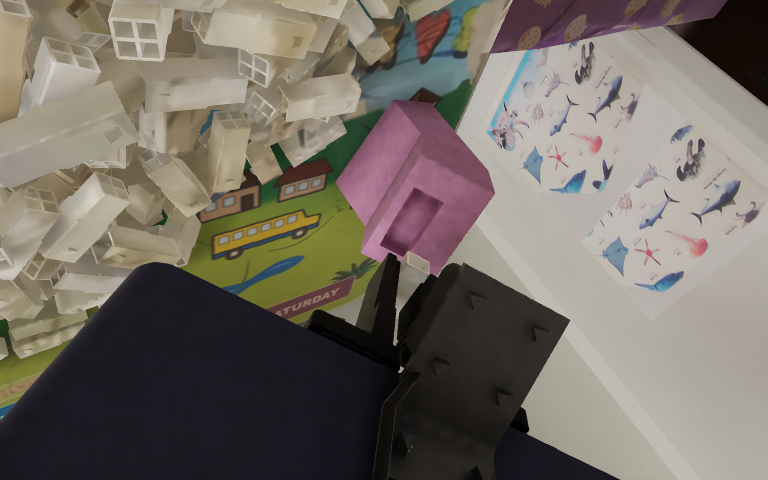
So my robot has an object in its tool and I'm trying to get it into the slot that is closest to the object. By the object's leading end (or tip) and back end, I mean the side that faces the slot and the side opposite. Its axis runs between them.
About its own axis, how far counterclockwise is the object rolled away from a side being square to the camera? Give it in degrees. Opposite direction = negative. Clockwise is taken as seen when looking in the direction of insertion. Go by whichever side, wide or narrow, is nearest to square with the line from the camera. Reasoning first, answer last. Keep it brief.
Across its leading end, its midline runs from [390, 275] to [412, 286]
Square to the camera, that would run from [389, 280] to [413, 281]
So it's rolled about 27° clockwise
Final answer: -27

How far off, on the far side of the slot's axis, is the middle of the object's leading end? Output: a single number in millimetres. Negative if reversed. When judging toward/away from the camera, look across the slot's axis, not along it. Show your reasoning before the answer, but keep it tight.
Leading end at [401, 281], slot at [410, 224]
Gap along the axis ≈ 20.7 mm
Pushed straight in, it lands at [402, 253]
Its miss has a component of 29.9 px away from the camera
Scale that way ≈ 2.12 px/mm
Offset = 29.9 / 2.12 = 14.1 mm
Final answer: 14.1

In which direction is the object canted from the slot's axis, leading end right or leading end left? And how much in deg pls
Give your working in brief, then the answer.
Leading end at [401, 281]
10 mm back along its center line: [400, 295]
If it were straight, that would be at [400, 295]
The difference has a component of 0.3 px left
At about 2.7 px/mm, that's 0.3 / 2.7 = 0.1 mm
Its back end leans asin(0.1 / 10) = 1° that way, so its leading end points right
Final answer: 1° right

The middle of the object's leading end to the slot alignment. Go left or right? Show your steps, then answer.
Leading end at [401, 281], slot at [410, 224]
Gap along the axis ≈ 20.7 mm
Pushed straight in, it lands at [402, 253]
Its miss has a component of 6.4 px left
Scale that way ≈ 2.42 px/mm
Offset = 6.4 / 2.42 = 2.6 mm
Final answer: Right

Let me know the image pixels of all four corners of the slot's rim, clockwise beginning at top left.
[414, 187], [443, 202], [406, 258], [378, 244]

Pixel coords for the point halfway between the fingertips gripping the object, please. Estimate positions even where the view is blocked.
[402, 280]

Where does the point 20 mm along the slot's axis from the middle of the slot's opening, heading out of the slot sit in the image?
[409, 248]

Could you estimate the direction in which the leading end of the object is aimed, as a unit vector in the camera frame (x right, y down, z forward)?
[0.07, -0.47, 0.88]
